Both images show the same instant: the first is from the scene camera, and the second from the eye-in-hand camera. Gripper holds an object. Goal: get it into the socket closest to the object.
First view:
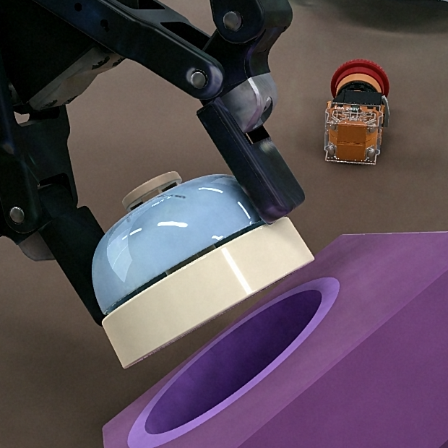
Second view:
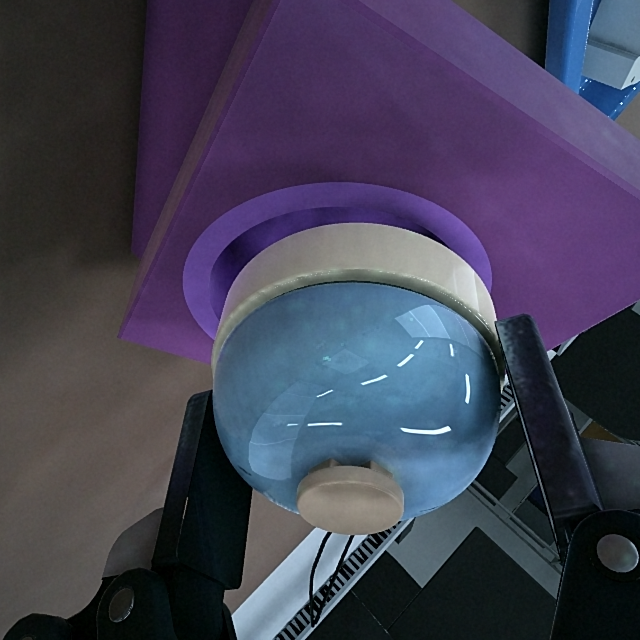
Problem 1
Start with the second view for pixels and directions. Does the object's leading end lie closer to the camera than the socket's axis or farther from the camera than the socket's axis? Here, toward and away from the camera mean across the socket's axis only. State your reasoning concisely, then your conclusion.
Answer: The second view: leading end at (356, 339), socket at (335, 303)
The first view: leading end at (221, 313), socket at (232, 358)
Let g be the gap along the axis, d the offset away from the second view's camera, and s the offset to the right in the second view
s ≈ 5.1 mm
In the second view it looks 8.9 mm out along the axis: 0.79 g + 0.61 d - 0.01 s = 8.9
In the first view it looks 12.8 mm out along the axis: 0.97 g - 0.13 d - 0.18 s = 12.8
Solving: g = 13.7 mm, d = -3.1 mm
Answer: Closer

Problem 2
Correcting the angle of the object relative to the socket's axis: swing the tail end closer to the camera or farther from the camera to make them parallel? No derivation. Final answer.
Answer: Farther

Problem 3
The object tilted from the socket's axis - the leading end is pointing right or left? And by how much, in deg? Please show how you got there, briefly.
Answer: Leading end at (356, 339)
30 mm back along its center line: (352, 440)
If it were straight, that would be at (360, 456)
The difference has a component of 8.0 px left
At about 4.8 px/mm, that's 8.0 / 4.8 = 1.7 mm
Its tail end leans asin(1.7 / 30) = 3° that way, so its leading end points right
Answer: 3 degrees right
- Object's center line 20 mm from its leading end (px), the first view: (189, 257)
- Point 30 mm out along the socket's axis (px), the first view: (174, 281)
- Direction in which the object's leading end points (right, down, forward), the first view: [0.50, 0.86, -0.09]
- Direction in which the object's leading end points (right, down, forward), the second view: [0.08, -0.66, 0.75]
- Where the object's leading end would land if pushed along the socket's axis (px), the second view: (354, 296)
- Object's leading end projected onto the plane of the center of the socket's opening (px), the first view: (247, 348)
